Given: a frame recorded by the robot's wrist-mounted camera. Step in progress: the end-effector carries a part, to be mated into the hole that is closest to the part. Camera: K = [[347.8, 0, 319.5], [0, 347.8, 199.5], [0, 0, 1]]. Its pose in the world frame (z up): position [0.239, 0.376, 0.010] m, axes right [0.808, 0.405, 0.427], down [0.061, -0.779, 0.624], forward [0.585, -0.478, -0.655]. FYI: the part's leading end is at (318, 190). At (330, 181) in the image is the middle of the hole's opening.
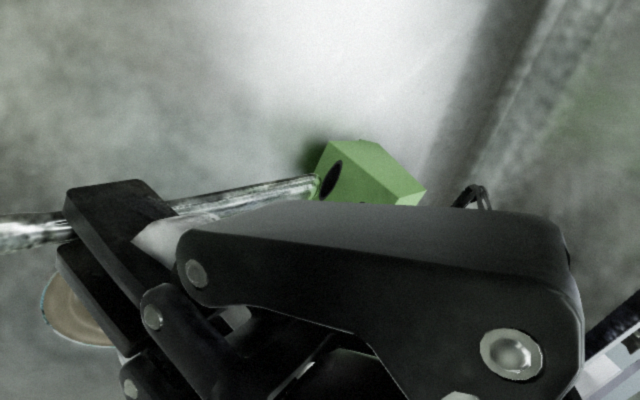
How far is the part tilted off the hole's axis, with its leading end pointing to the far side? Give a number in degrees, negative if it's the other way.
1
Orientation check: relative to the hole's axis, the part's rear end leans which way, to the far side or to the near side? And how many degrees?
near side, 1°
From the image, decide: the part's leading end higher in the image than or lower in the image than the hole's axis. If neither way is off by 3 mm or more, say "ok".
lower
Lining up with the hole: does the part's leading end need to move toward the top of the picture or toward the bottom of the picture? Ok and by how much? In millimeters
up, 3.9 mm
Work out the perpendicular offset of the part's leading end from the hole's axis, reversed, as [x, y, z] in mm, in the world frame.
[-1.8, 0.0, -5.4]
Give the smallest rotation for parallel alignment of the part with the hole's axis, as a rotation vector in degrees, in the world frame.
[0, 0, 1]
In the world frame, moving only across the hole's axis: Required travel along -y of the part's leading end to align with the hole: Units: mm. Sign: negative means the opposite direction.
0.0
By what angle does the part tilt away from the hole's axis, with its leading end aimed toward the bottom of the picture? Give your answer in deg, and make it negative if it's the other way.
1
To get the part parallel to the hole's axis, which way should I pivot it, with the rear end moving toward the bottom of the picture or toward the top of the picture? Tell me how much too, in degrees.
down, 1°
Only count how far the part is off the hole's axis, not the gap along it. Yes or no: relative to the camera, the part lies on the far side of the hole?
No
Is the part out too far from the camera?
No
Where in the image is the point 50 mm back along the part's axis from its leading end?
(239, 202)
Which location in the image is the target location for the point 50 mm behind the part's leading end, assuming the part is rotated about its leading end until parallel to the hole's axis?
(238, 205)
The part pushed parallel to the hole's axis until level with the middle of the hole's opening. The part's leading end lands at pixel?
(337, 187)
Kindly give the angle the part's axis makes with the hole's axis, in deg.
1°
